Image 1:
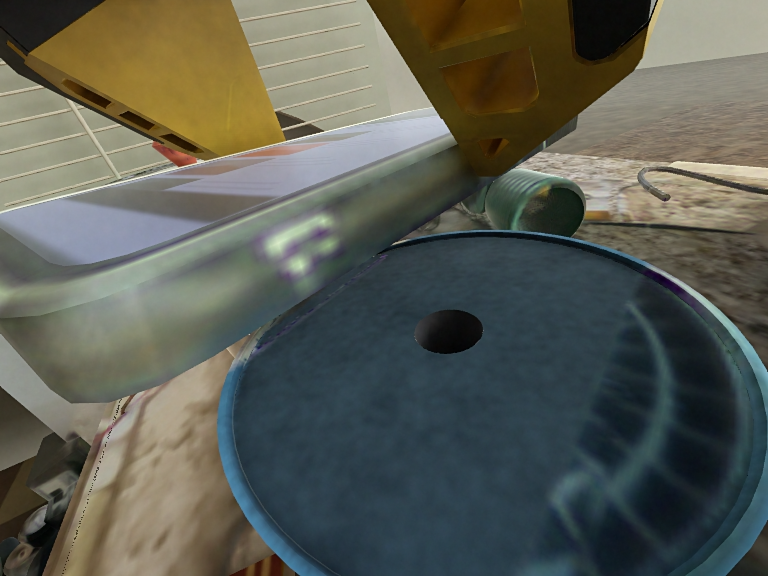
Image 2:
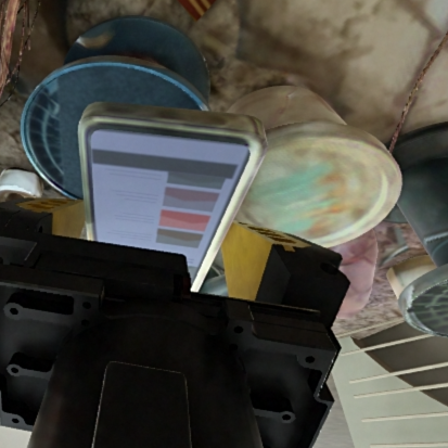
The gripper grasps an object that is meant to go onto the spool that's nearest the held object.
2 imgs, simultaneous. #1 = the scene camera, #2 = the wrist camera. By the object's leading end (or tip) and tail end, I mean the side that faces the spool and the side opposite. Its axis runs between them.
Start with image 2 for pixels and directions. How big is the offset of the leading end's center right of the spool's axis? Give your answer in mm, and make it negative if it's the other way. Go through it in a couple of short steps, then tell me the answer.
Leading end at (153, 217), spool at (117, 150)
Gap along the axis ≈ 40.4 mm
Pushed straight on, it lands at (156, 170)
Its miss has a component of 41.7 px right
Scale that way ≈ 1.45 px/mm
Offset = 41.7 / 1.45 = 28.8 mm
=> 28.8

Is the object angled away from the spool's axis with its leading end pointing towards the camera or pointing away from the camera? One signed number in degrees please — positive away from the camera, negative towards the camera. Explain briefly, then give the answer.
If it were straight, the object would be seen about 54° from end-on
It's seen about 58° from end-on
Its tail end leans 58 - 54 = 4° away from the camera, so its leading end points towards the camera
=> -4

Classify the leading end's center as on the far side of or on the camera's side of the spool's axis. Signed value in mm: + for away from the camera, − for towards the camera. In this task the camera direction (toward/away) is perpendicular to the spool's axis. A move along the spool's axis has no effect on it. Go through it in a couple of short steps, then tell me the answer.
Image 2: leading end at (153, 217), spool at (117, 150)
Image 1: leading end at (375, 177), spool at (446, 328)
Let g be the gap along the axis, d the offset away from image 2's camera, and s the offset to the right in image 2
s ≈ 28.8 mm
In image 2 it looks 35.3 mm out along the axis: 0.68 g + 0.73 d - 0.07 s = 35.3
In image 1 it looks -15.5 mm across the axis (right is positive): 0.58 d - 0.81 s = -15.5
Solving: g = 40.4 mm, d = 13.5 mm
=> 13.5

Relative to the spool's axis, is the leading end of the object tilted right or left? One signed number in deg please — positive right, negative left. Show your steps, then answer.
Leading end at (153, 217)
10 mm back along its center line: (151, 232)
If it were straight, that would be at (152, 231)
The difference has a component of 0.2 px left
At about 1.7 px/mm, that's 0.2 / 1.7 = 0.1 mm
Its tail end leans asin(0.1 / 10) = 1° that way, so its leading end points right
=> 1

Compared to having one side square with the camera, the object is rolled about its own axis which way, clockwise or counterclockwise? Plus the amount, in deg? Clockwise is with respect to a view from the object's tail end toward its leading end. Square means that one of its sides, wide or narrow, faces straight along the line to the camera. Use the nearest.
2° clockwise
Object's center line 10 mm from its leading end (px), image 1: (370, 142)
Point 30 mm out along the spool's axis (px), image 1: (434, 236)
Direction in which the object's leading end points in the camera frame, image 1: [0.15, 0.86, 0.48]
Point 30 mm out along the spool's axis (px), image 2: (110, 183)
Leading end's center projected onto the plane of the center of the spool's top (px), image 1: (398, 285)
